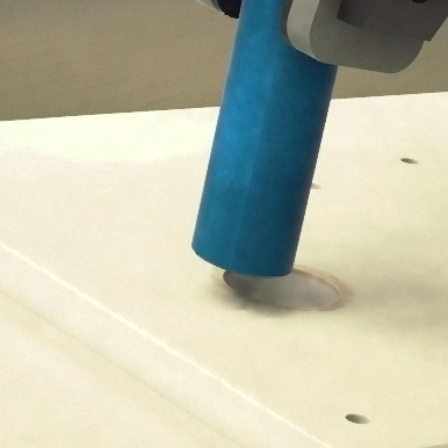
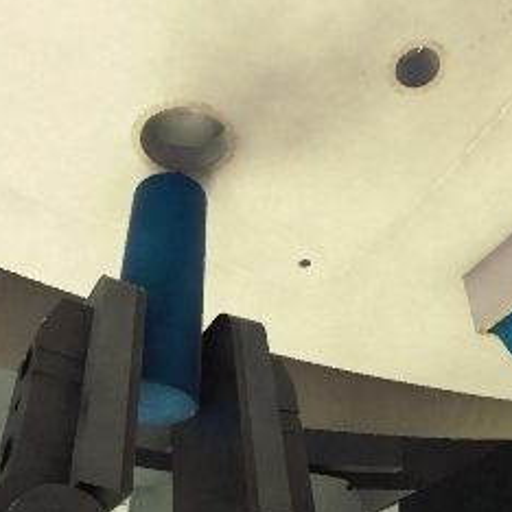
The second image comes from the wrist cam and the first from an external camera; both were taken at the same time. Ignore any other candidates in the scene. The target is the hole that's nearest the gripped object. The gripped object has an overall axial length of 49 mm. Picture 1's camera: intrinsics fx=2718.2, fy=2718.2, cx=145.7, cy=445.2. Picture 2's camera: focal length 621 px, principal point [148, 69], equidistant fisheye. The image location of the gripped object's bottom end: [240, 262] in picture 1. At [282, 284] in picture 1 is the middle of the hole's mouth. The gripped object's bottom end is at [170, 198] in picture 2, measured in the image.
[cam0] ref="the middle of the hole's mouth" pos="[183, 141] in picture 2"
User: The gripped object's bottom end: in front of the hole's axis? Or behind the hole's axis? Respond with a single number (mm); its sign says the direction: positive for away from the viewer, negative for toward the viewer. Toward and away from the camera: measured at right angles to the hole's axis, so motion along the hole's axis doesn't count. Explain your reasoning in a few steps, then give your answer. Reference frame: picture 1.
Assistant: Picture 1: leading end at [240, 262], hole at [282, 284]
Picture 2: leading end at [170, 198], hole at [183, 141]
Let g be the gap along the axis, d the offset away from picture 1's camera, and s the offset to the right in picture 1
s ≈ -6.7 mm
In picture 1 it looks 2.2 mm out along the axis: 0.95 g + 0.33 d = 2.2
In picture 2 it looks 12.4 mm out along the axis: 0.67 g - 0.66 d - 0.33 s = 12.4
Solving: g = 5.7 mm, d = -9.7 mm
Answer: -9.7
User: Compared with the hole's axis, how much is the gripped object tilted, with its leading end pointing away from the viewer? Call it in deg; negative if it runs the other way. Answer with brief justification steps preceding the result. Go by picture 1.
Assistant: If it were straight, the gripped object would be seen about 71° from end-on
It's seen about 75° from end-on
Its rear end leans 75 - 71 = 4° away from the viewer, so its leading end points toward the viewer
Answer: -4
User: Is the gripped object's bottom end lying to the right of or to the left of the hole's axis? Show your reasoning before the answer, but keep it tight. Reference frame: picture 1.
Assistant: Leading end at [240, 262], hole at [282, 284]
Gap along the axis ≈ 5.7 mm
Pushed straight in, it lands at [234, 297]
Its miss has a component of 44.4 px to the left
Scale that way ≈ 6.67 px/mm
Offset = 44.4 / 6.67 = 6.7 mm
Answer: Left
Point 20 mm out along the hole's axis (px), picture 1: [304, 159]
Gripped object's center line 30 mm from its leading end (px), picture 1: [284, 65]
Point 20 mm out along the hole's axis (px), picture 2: [176, 214]
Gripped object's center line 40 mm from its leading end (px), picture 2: [155, 358]
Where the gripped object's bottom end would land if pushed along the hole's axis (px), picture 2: [172, 179]
